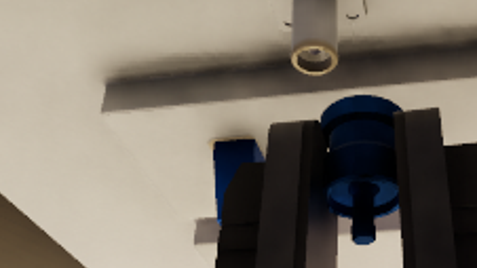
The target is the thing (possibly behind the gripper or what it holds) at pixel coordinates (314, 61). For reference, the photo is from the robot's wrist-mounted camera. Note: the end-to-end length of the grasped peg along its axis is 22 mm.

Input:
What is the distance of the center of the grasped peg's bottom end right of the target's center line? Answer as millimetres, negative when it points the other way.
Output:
+8.4

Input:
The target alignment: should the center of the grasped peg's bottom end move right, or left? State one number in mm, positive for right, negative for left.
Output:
-8.4

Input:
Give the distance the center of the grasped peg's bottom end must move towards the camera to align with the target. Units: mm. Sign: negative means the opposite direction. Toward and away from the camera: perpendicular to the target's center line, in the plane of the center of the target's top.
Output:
-2.0

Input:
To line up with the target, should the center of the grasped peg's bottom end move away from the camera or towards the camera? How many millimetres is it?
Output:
Away, 2.0 mm

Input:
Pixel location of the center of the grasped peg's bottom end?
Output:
[363, 119]

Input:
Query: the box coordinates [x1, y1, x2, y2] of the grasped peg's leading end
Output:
[319, 92, 407, 142]

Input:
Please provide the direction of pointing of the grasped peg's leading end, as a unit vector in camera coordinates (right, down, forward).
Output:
[0.00, -0.87, 0.50]

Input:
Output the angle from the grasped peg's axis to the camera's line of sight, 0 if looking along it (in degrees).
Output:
54.4 deg

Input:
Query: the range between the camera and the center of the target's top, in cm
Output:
12.8 cm

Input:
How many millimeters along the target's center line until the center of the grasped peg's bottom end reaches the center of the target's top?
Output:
13.5 mm

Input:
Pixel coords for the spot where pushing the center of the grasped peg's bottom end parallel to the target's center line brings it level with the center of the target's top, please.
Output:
[362, 54]
